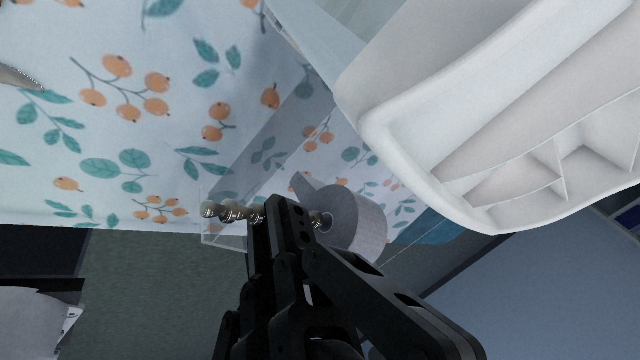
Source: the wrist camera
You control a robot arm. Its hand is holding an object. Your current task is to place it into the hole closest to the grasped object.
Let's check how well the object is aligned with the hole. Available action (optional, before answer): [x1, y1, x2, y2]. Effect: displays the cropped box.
[270, 170, 370, 270]
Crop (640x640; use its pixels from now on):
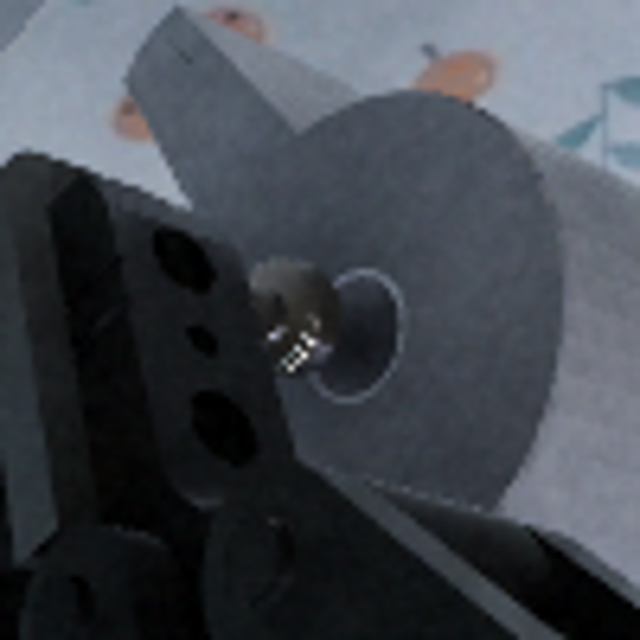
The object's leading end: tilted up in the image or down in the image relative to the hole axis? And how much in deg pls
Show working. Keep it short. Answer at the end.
Leading end at (305, 320)
10 mm back along its center line: (239, 313)
If it were straight, that would be at (237, 298)
The difference has a component of 13.9 px down in the image
At about 10.07 px/mm, that's 13.9 / 10.07 = 1.4 mm
Its back end leans asin(1.4 / 10) = 8° that way, so its leading end points up in the image
Answer: 8° up
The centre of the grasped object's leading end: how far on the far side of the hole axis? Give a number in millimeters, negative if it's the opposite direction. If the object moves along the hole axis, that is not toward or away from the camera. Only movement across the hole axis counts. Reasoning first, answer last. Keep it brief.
Leading end at (305, 320), hole at (353, 335)
Gap along the axis ≈ 3.2 mm
Pushed straight in, it lands at (326, 327)
Its miss has a component of 28.6 px farther from the camera
Scale that way ≈ 6.73 px/mm
Offset = 28.6 / 6.73 = 4.2 mm
Answer: 4.2
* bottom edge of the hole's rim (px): (335, 395)
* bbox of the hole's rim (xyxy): [309, 275, 400, 396]
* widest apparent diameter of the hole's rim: 123 px
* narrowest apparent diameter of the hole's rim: 87 px
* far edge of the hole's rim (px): (313, 322)
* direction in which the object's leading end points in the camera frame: [0.66, 0.18, 0.73]
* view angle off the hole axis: 45°
